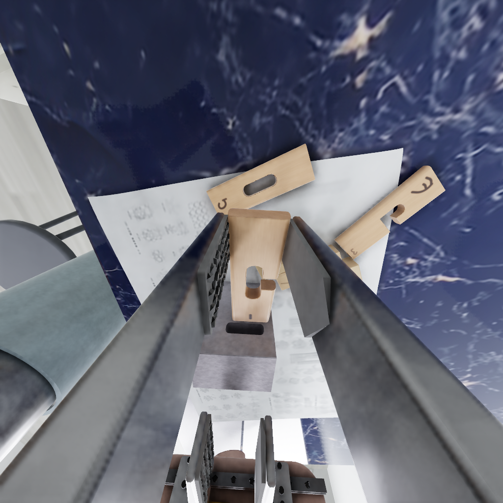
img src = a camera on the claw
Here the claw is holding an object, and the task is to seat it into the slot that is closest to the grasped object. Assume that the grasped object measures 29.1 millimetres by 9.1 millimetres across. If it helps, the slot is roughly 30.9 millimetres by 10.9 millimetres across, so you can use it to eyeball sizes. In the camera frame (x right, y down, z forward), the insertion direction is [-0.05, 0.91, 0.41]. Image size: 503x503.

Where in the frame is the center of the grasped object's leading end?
x=250, y=316
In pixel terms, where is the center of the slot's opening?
x=244, y=328
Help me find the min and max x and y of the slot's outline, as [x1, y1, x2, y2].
[225, 322, 263, 334]
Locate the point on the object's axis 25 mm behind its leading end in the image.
x=252, y=297
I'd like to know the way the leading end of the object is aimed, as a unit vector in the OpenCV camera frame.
[-0.05, 0.77, 0.63]
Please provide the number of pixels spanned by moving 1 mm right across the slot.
1.2
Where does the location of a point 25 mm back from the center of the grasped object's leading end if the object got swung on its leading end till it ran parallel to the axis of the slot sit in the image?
x=252, y=290
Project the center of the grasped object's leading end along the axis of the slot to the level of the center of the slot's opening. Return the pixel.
x=249, y=326
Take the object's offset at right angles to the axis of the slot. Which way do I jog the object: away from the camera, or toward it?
toward
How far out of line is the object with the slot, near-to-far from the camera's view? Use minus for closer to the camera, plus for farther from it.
+2 mm
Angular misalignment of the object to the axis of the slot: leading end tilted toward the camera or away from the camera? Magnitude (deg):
away, 15°
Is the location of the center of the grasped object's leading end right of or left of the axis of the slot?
right
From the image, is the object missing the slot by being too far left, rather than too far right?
No
